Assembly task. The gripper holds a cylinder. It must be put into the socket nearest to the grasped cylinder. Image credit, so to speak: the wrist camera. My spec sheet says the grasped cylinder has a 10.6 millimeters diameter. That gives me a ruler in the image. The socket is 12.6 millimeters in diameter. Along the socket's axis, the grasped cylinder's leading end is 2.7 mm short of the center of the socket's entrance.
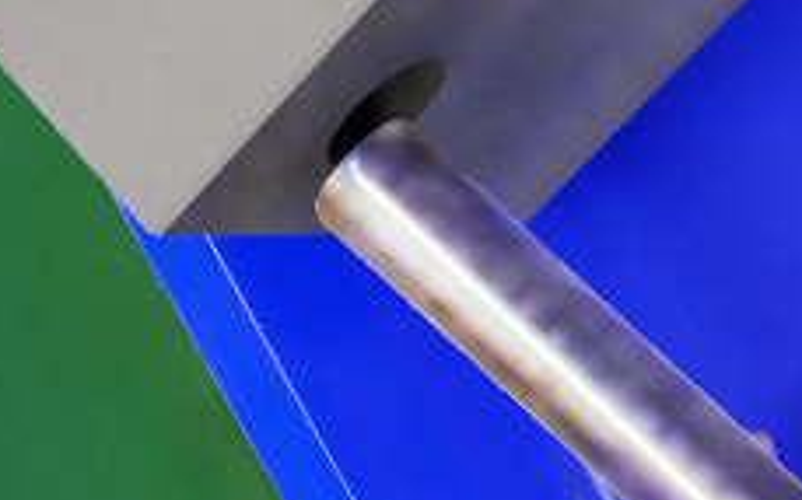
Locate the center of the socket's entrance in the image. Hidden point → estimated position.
[387, 113]
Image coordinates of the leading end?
[358, 165]
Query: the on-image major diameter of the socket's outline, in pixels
153 px
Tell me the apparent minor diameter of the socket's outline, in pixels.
51 px
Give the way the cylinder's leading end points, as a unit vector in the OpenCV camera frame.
[-0.74, -0.68, -0.02]
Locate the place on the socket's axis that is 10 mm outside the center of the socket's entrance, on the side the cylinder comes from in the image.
[467, 201]
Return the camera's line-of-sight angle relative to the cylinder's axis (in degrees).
77°
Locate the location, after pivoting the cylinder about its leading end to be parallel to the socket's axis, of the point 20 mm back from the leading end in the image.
[522, 347]
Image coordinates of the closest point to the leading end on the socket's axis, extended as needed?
[408, 137]
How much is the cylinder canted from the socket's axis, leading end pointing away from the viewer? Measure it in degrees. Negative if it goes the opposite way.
-5
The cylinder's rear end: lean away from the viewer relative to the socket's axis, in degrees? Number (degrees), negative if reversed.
5
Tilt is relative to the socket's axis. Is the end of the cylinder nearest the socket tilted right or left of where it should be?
left
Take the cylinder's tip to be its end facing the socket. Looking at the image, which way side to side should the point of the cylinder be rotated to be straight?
Right
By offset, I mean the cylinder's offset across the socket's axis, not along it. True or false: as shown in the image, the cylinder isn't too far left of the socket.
False
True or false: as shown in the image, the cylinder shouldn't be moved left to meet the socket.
True
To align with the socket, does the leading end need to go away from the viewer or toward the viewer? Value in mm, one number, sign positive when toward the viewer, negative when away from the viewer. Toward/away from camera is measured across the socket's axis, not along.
-3
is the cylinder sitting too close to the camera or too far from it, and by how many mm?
too close to the camera, 3 mm
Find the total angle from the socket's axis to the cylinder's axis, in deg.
7°
